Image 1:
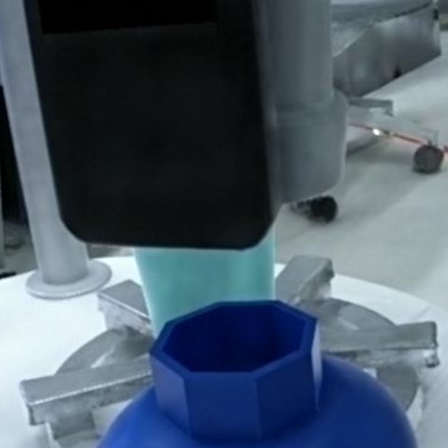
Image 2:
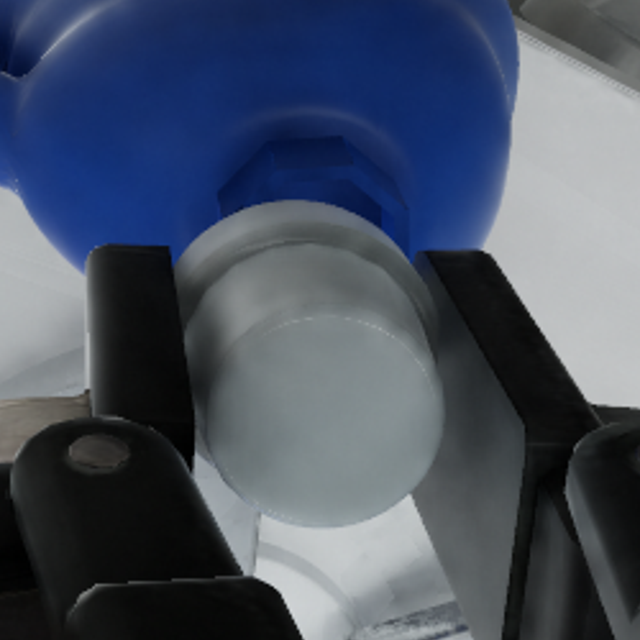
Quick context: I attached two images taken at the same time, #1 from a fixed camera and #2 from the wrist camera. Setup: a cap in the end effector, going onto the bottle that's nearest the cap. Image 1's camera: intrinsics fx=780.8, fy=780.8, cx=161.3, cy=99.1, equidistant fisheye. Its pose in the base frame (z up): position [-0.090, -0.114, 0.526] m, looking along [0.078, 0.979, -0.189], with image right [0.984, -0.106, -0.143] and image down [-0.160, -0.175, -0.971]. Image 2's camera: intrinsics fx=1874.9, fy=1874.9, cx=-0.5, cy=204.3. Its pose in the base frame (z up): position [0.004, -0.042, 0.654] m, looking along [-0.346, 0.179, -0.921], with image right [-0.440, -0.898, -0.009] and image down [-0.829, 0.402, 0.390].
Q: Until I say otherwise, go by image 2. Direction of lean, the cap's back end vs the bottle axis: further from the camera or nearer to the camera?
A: nearer
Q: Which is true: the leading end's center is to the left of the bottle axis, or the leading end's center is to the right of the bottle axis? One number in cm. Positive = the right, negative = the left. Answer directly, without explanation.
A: -0.48
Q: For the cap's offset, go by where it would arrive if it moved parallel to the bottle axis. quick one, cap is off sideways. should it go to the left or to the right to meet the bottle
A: to the right
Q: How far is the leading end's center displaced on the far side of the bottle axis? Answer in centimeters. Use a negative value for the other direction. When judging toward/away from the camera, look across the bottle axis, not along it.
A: -0.22
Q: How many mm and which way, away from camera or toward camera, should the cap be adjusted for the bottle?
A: 2.2 mm away from the camera.
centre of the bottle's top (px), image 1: (234, 336)
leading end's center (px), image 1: (231, 168)
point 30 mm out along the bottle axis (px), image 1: (200, 78)
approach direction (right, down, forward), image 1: [0.14, 0.97, 0.19]
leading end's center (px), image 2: (289, 331)
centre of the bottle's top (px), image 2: (317, 252)
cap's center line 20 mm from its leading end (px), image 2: (318, 405)
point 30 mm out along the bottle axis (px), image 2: (368, 397)
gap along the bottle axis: 1.85 cm
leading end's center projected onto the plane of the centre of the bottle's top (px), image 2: (264, 248)
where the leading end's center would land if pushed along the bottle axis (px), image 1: (249, 314)
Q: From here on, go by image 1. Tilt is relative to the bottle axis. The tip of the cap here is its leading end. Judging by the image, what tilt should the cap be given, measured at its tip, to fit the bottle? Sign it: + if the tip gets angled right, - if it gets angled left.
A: 9°
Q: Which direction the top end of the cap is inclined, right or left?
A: It is inclined to the right.
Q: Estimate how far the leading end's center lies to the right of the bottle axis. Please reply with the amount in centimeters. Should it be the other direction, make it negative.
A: +0.21
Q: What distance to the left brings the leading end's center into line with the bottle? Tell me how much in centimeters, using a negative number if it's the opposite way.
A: +0.21
